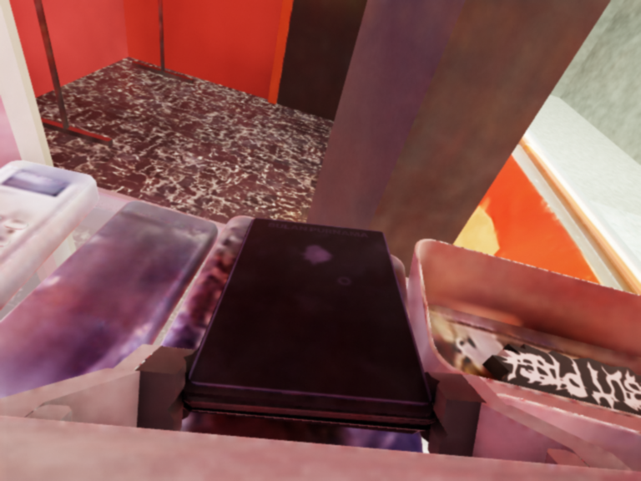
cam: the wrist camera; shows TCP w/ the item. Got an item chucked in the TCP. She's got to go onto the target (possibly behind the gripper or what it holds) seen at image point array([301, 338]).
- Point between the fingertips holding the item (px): [309, 382]
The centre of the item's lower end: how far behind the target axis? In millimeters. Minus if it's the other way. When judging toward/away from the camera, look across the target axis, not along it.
-0.5
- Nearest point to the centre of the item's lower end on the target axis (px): [313, 304]
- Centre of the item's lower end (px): [312, 304]
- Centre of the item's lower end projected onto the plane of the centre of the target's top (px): [299, 339]
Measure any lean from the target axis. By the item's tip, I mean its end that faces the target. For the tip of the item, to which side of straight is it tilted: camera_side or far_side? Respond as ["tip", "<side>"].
["tip", "camera_side"]
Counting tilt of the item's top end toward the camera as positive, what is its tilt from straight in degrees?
-9°
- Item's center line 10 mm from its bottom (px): [315, 283]
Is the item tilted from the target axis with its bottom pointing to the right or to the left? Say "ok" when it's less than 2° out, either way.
Right
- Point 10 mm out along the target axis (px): [306, 324]
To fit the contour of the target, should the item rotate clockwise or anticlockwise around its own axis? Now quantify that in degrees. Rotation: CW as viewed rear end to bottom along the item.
Clockwise, 4°
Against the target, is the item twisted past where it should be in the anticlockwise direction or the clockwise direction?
anticlockwise
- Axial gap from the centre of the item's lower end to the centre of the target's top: 23.2 mm
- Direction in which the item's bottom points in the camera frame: [-0.11, 0.86, 0.49]
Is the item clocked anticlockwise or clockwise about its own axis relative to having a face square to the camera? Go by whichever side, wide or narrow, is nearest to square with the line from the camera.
Anticlockwise
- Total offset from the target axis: 0.6 mm
